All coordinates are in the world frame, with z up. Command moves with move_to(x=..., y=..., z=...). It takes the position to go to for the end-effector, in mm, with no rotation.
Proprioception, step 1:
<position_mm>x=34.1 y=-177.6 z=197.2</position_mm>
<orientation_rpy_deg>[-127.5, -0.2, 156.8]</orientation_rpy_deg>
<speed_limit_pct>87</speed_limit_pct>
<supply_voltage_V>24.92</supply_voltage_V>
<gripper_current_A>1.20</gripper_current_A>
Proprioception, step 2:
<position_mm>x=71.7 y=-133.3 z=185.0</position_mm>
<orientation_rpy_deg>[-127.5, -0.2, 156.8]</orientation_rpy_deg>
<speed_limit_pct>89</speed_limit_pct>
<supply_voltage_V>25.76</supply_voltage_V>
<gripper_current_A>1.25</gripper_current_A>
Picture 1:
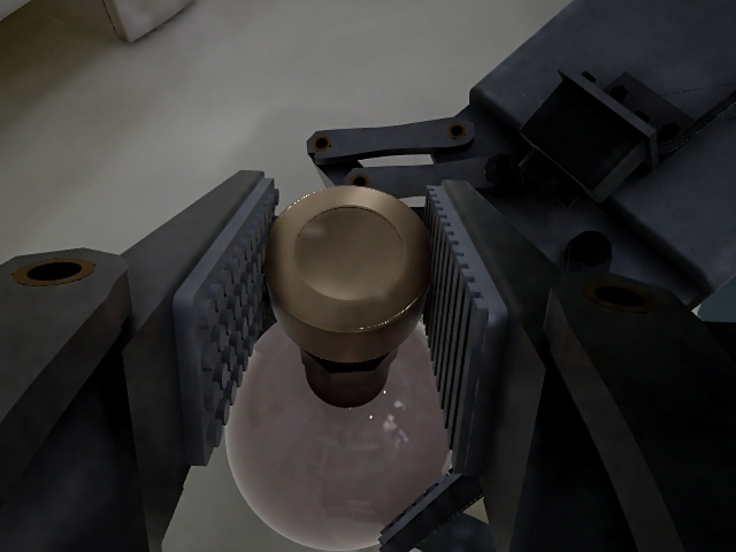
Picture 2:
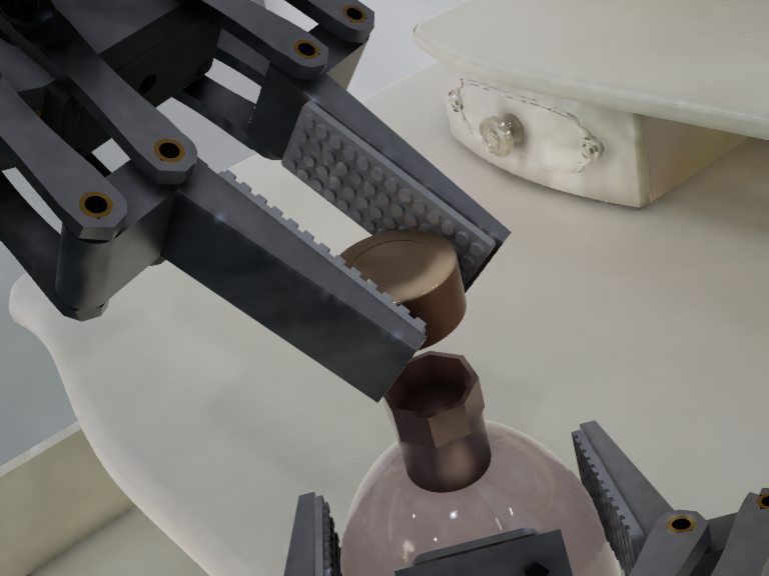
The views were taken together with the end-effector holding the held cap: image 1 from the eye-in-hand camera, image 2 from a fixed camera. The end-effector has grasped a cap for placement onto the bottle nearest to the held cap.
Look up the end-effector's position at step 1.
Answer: x=34.1 y=-177.6 z=197.2

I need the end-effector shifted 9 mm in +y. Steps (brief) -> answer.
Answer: Now at x=71.7 y=-133.3 z=185.0
Move by x=0.0 y=9.0 z=0.0
x: 71.7 + 0.0 = 71.7
y: -133.3 + 9.0 = -124.3
z: 185.0 + 0.0 = 185.0
Final answer: move_to(x=71.7, y=-124.3, z=185.0)

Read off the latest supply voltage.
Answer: 25.76 V
